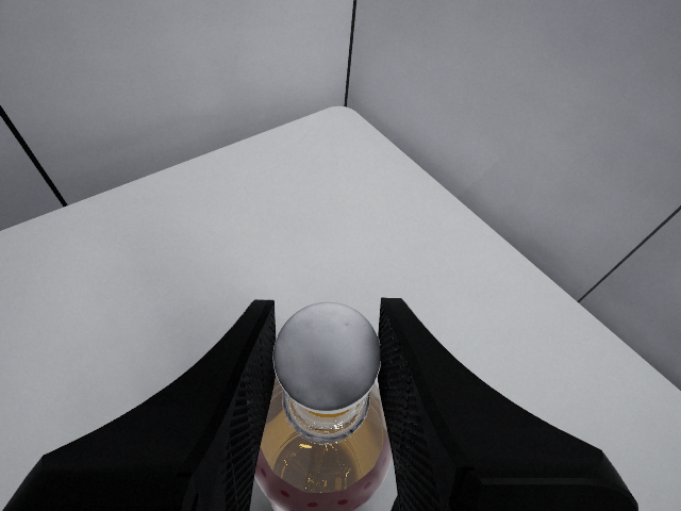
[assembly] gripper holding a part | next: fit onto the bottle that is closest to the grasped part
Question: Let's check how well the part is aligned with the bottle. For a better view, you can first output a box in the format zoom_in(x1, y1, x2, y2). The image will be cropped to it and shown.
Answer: zoom_in(210, 280, 400, 470)
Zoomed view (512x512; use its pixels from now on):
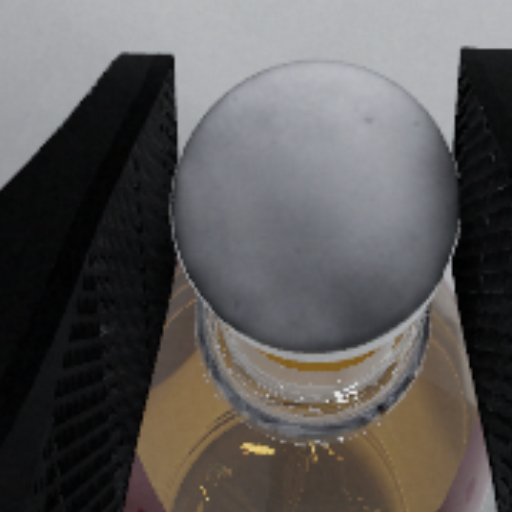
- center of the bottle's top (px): x=319, y=271
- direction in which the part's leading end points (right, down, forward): [0.00, 0.42, 0.91]
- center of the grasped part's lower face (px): x=319, y=219
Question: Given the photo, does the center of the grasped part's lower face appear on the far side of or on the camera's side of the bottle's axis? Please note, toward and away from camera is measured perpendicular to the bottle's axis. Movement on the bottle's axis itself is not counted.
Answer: far side
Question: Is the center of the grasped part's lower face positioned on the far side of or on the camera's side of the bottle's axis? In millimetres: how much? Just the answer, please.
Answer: 3 mm to the far side
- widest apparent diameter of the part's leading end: 274 px
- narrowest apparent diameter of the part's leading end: 266 px
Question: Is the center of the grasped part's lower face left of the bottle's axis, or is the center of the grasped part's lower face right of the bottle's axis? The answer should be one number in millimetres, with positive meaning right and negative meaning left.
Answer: -1
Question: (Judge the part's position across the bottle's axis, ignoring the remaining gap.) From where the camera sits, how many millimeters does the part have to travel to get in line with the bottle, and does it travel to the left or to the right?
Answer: 1 mm, to the right
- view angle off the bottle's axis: 19 degrees
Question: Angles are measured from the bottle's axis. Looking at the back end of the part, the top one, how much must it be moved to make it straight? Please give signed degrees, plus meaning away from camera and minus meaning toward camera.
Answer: +11°
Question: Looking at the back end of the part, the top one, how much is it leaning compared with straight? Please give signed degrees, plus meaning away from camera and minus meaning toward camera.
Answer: -11°
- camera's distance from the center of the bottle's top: 13.8 cm
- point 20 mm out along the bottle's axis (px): x=328, y=204
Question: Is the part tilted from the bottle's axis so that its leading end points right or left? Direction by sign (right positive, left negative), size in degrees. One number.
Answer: 3
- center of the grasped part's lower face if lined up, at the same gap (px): x=323, y=242
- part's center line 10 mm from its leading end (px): x=316, y=200
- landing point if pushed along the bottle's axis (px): x=315, y=249
